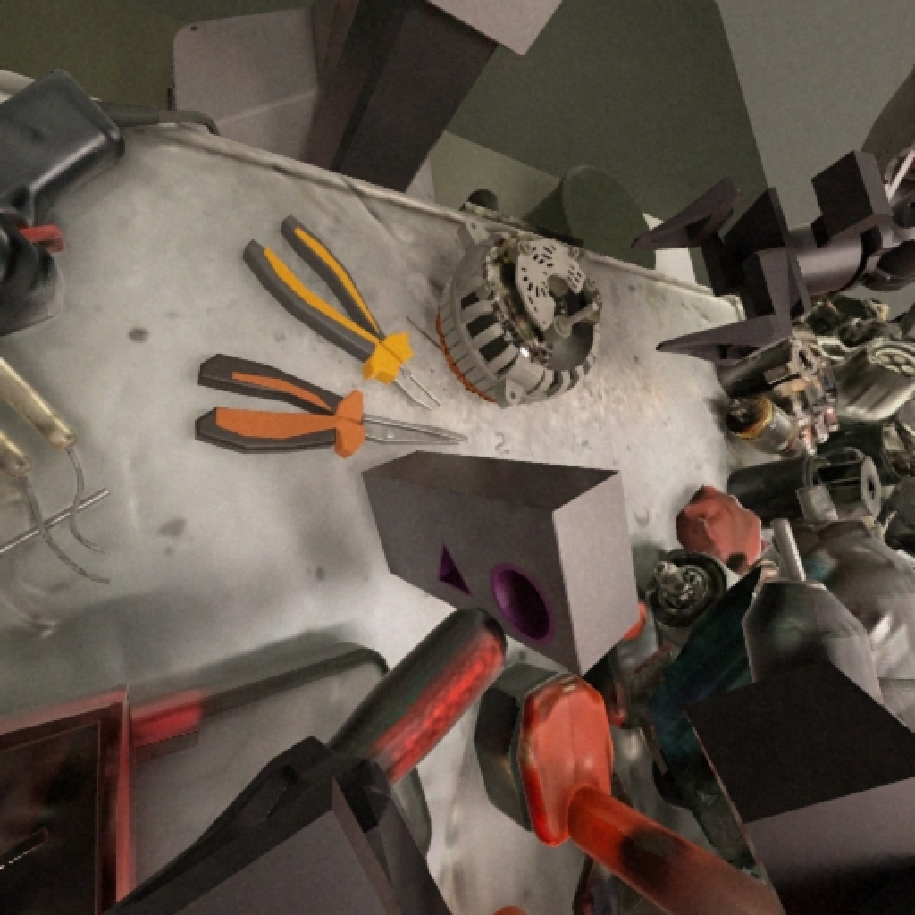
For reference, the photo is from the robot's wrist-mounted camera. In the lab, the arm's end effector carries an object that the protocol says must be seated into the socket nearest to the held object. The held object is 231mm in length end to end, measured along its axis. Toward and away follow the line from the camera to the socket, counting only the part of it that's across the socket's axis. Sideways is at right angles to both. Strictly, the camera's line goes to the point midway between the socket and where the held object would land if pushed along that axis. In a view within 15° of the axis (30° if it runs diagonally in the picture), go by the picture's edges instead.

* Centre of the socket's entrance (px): (521, 604)
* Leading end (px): (488, 627)
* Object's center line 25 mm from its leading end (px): (448, 672)
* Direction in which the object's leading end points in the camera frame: [0.64, -0.43, 0.64]
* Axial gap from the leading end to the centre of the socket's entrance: 22 mm
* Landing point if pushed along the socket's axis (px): (523, 601)
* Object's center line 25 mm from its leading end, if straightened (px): (440, 662)
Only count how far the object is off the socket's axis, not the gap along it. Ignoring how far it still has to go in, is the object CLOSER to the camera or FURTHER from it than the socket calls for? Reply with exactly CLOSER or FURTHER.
CLOSER
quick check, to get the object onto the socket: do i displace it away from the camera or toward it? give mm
away from the camera, 3 mm
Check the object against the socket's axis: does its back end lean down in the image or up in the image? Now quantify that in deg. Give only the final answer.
Down, 10.1 deg
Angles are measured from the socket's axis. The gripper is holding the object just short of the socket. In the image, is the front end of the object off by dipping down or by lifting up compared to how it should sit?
up
